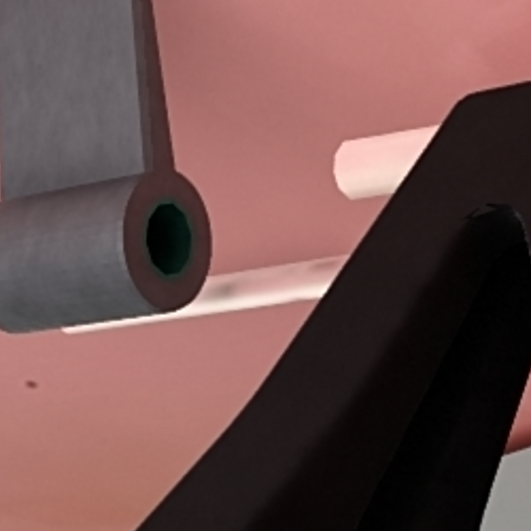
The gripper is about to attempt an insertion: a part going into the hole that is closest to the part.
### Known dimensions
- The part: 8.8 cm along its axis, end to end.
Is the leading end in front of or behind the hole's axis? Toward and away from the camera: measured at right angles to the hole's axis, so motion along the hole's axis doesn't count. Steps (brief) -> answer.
Leading end at [348, 170], hole at [169, 238]
Gap along the axis ≈ 24.3 mm
Pushed straight in, it lands at [151, 206]
Its miss has a component of 14.3 px toward the viewer
Scale that way ≈ 6.14 px/mm
Offset = 14.3 / 6.14 = 2.3 mm
=> in front

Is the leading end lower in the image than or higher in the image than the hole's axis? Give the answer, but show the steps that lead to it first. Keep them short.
Leading end at [348, 170], hole at [169, 238]
Gap along the axis ≈ 24.3 mm
Pushed straight in, it lands at [151, 206]
Its miss has a component of 34.9 px toward the top of the picture
Scale that way ≈ 9.71 px/mm
Offset = 34.9 / 9.71 = 3.6 mm
=> higher

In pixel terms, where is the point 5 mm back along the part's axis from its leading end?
[391, 163]
